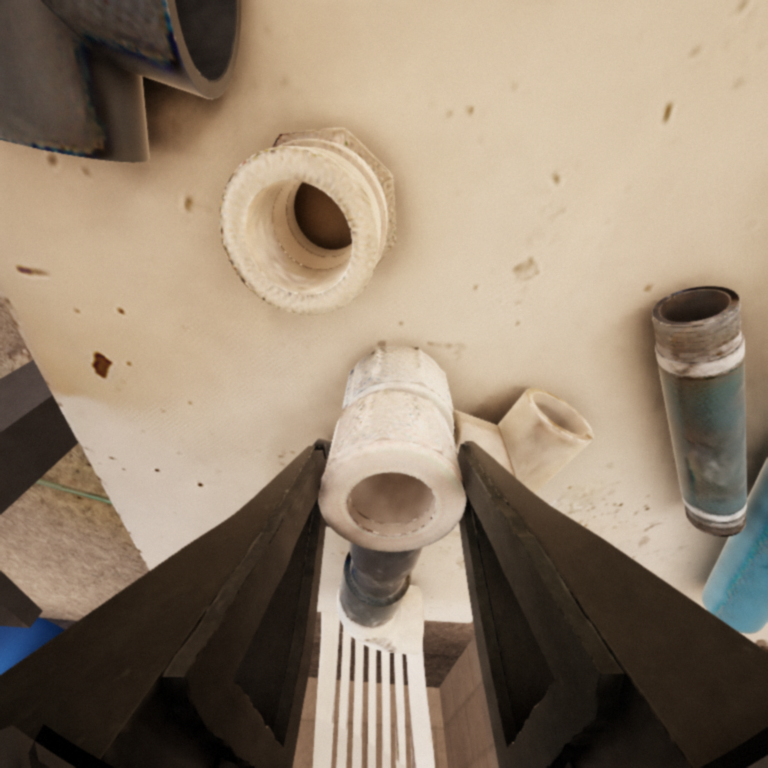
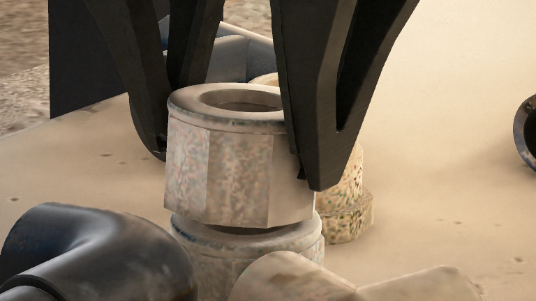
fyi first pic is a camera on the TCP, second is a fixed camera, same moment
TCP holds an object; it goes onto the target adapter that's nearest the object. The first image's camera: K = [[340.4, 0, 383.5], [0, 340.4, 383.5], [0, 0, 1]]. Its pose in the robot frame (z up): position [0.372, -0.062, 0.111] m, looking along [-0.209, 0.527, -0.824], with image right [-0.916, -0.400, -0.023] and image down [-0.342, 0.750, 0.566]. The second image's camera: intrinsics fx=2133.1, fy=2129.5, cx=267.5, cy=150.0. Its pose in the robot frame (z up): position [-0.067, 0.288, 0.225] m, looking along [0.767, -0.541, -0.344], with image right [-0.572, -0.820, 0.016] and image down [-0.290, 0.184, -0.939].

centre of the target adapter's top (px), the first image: (397, 433)
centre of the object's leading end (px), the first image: (392, 440)
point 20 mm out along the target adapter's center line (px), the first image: (397, 481)
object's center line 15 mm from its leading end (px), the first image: (391, 473)
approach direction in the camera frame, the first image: [0.02, -0.57, 0.82]
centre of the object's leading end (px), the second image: (239, 205)
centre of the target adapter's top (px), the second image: (245, 217)
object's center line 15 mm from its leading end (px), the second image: (243, 147)
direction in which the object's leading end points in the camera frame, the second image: [-0.07, 0.96, 0.26]
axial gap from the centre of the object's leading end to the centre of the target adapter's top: 3.0 mm
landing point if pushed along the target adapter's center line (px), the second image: (239, 216)
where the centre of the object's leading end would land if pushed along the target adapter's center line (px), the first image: (392, 434)
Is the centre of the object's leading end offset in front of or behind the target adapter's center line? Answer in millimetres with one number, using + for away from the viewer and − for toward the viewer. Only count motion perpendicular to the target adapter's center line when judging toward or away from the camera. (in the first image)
+0.4
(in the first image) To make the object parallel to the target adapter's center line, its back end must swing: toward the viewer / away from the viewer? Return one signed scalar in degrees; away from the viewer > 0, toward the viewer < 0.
+5.6
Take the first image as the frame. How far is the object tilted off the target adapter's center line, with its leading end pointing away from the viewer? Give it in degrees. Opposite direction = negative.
+5.6
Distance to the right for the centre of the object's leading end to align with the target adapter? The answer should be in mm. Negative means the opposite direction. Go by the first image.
+1.7
